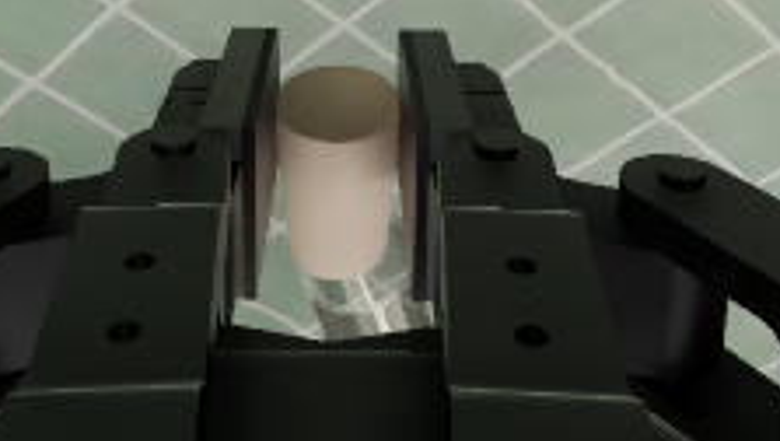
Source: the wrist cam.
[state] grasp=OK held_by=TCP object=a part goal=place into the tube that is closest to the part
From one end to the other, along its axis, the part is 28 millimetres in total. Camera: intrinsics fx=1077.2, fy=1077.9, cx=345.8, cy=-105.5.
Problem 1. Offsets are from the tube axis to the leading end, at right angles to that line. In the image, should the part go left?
No

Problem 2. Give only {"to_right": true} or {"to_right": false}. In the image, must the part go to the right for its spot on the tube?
{"to_right": true}

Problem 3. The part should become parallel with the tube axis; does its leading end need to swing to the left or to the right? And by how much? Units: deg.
16° right

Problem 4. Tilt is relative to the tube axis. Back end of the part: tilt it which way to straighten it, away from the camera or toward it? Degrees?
Toward the camera, 7°

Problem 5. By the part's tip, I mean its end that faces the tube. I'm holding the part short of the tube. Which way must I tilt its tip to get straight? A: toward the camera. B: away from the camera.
B
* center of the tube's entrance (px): (356, 255)
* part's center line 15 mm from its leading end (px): (337, 169)
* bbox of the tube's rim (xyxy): [304, 209, 409, 304]
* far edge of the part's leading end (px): (323, 212)
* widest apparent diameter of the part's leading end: 99 px
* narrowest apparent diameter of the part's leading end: 71 px
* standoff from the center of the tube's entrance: 4.1 mm
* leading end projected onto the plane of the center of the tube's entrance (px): (343, 260)
